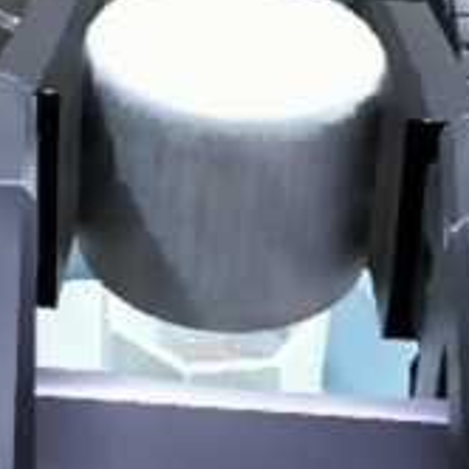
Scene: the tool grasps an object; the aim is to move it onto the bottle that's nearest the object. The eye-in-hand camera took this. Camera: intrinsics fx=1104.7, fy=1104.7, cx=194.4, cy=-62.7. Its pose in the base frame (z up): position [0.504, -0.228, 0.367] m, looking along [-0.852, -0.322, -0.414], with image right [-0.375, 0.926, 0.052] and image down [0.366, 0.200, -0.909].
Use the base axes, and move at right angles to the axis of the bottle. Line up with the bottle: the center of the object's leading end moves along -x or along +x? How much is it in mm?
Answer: -x, 2.4 mm
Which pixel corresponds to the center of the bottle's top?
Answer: [214, 286]
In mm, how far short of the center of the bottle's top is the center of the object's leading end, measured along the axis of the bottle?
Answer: 10.6 mm
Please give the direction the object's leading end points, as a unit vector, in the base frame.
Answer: [0.00, -0.01, -1.00]
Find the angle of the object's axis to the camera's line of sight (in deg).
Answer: 51 degrees
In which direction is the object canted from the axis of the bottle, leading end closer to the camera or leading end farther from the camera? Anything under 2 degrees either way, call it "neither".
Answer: neither
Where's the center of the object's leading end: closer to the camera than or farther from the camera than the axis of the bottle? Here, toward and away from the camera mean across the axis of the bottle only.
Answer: Closer
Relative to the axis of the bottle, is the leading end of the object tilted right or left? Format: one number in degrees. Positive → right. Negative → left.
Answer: 0
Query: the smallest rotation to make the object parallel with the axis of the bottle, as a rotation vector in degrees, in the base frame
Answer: [1, 0, 0]
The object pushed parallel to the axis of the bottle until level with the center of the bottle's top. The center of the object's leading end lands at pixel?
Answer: [215, 302]
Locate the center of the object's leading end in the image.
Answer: [221, 228]
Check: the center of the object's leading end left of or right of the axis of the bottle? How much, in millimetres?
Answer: Right, 0.3 mm
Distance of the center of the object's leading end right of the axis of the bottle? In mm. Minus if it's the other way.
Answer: 0.3
